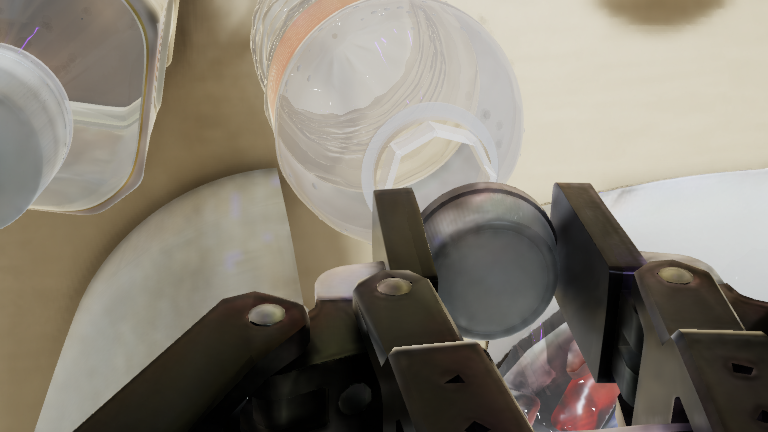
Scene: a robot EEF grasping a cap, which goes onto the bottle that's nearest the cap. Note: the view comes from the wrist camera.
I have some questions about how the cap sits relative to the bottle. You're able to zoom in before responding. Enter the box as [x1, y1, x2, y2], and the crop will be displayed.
[320, 10, 670, 360]
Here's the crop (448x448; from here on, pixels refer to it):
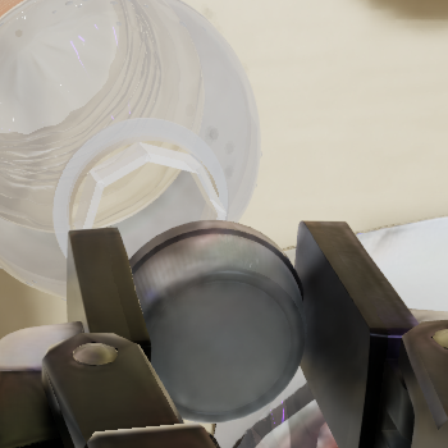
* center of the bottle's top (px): (154, 225)
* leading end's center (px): (205, 311)
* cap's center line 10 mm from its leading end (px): (217, 343)
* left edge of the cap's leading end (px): (106, 314)
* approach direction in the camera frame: [-0.17, -0.35, 0.92]
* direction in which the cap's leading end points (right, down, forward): [-0.08, -0.42, 0.91]
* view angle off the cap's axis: 29 degrees
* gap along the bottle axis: 21 mm
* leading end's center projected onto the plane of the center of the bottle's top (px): (171, 264)

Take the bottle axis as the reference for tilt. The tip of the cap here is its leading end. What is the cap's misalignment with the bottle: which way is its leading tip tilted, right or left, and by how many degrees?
Right, 5 degrees

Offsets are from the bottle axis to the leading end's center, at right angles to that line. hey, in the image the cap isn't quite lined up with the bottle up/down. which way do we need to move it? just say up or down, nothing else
up

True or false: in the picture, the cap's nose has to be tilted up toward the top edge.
False

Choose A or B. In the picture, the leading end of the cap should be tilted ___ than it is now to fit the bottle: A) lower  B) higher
A
